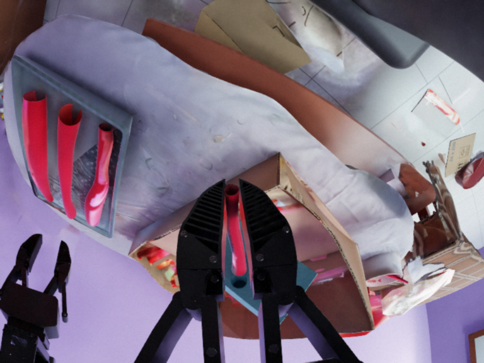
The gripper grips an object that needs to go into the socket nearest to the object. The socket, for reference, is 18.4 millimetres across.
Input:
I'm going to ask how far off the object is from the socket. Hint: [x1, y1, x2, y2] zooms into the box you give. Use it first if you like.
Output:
[190, 230, 290, 330]
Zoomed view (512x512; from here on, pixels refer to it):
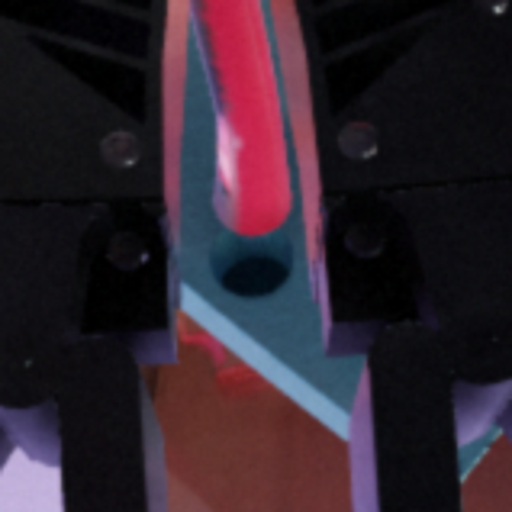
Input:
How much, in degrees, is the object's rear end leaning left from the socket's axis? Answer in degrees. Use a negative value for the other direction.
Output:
0
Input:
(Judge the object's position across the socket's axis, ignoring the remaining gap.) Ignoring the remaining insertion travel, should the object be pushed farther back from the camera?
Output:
No.
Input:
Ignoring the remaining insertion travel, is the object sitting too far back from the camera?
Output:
Yes.
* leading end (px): (252, 200)
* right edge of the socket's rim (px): (294, 251)
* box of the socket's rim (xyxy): [209, 219, 294, 297]
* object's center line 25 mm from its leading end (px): (247, 155)
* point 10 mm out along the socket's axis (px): (249, 243)
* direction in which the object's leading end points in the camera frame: [0.03, 0.67, 0.74]
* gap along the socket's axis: 11 mm
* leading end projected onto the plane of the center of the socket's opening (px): (254, 217)
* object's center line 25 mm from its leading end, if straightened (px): (246, 154)
